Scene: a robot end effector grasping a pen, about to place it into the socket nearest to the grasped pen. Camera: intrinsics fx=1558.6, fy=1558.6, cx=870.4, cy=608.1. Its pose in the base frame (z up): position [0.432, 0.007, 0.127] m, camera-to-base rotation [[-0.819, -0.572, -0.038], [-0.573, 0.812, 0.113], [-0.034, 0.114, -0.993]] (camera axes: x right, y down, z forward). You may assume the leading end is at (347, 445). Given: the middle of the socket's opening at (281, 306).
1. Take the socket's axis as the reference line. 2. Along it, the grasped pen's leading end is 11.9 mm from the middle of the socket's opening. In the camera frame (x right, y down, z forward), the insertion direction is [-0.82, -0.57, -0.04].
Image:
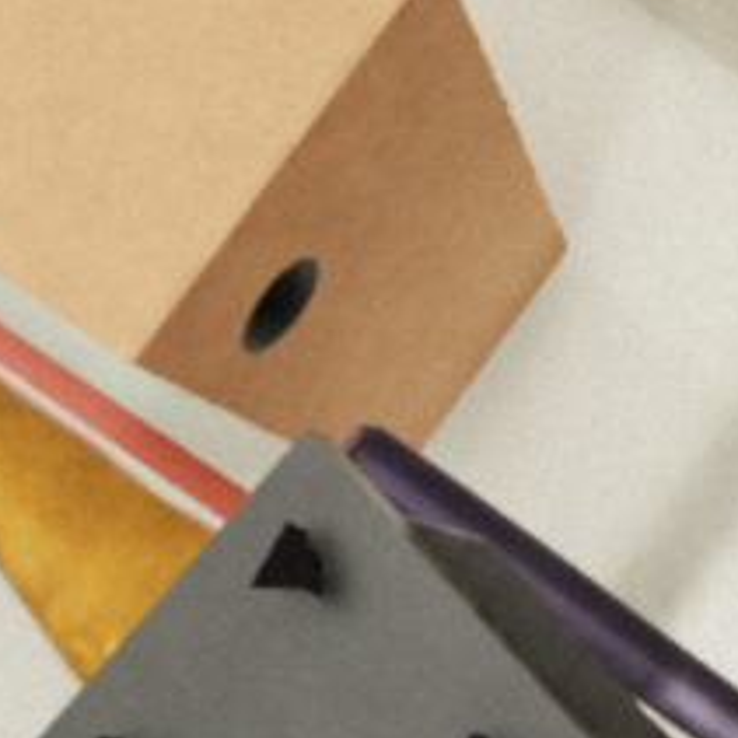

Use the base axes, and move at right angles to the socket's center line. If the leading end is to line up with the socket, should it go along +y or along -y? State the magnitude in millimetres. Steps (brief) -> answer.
Move toward the bottom of the picture ≈ -6.8 mm, along [0.00, 0.98, 0.19]
Move to the far side ≈ -0.4 mm, along [0.00, 0.19, -0.98]
y: -6.8 × 0.98 + -0.4 × 0.19 = -6.7 mm
Final answer: 6.7 mm -y
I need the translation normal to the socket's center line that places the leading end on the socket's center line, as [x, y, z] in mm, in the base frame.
[0.0, -6.8, -0.9]
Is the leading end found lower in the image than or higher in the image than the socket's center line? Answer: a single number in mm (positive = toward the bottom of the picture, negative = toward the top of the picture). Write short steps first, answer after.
Leading end at (347, 445), socket at (281, 306)
Gap along the axis ≈ 11.9 mm
Pushed straight in, it lands at (237, 368)
Its miss has a component of 76.1 px toward the bottom of the picture
Scale that way ≈ 11.18 px/mm
Offset = 76.1 / 11.18 = 6.8 mm
Final answer: 6.8
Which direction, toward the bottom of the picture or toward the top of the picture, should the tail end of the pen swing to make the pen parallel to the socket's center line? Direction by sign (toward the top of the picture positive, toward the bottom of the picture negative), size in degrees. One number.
2
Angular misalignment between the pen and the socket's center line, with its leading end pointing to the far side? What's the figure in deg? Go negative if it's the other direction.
-27
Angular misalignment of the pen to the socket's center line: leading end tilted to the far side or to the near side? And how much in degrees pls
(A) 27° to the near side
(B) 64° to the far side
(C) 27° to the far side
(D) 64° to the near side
A
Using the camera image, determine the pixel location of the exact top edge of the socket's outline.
(311, 266)
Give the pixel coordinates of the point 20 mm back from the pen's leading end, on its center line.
(520, 571)
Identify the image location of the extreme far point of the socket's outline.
(295, 318)
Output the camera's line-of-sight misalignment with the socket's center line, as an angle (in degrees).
69
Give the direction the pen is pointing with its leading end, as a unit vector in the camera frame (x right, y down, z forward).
[-0.67, -0.56, -0.48]
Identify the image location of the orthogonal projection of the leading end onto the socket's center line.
(390, 383)
